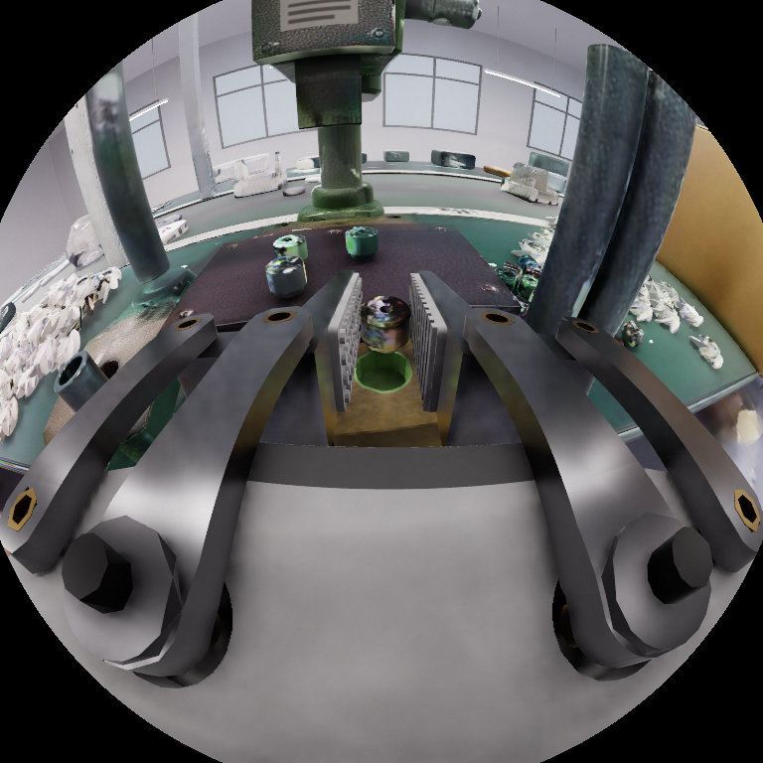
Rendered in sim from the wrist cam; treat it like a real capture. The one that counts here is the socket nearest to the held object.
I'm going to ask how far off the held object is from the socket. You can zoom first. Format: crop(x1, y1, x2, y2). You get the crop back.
crop(300, 290, 430, 420)
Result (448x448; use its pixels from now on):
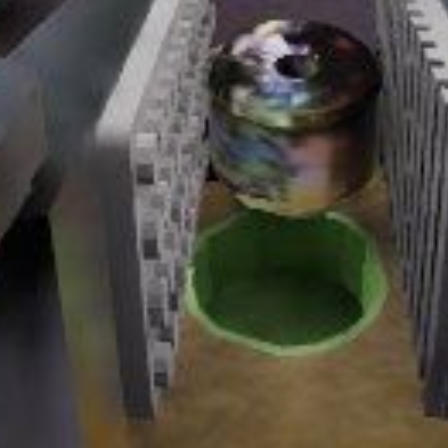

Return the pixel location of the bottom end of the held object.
(294, 181)

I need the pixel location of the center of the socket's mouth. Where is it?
(285, 273)

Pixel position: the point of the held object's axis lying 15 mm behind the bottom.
(295, 77)

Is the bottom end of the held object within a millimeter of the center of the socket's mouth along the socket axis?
No

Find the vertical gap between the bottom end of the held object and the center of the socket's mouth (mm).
4.2 mm

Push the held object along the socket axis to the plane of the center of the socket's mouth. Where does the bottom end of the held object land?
(293, 207)

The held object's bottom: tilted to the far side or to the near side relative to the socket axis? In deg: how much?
Far side, 1°

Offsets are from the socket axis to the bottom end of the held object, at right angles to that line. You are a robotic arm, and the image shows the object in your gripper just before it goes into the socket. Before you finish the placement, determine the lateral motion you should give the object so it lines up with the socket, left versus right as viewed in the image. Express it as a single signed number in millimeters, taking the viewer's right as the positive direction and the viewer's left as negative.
-0.9 mm

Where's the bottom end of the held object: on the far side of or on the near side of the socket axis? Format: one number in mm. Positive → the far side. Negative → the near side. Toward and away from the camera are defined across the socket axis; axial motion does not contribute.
10.5

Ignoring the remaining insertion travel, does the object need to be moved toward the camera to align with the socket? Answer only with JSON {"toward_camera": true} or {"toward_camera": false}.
{"toward_camera": true}

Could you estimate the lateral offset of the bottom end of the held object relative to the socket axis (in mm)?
10.6 mm
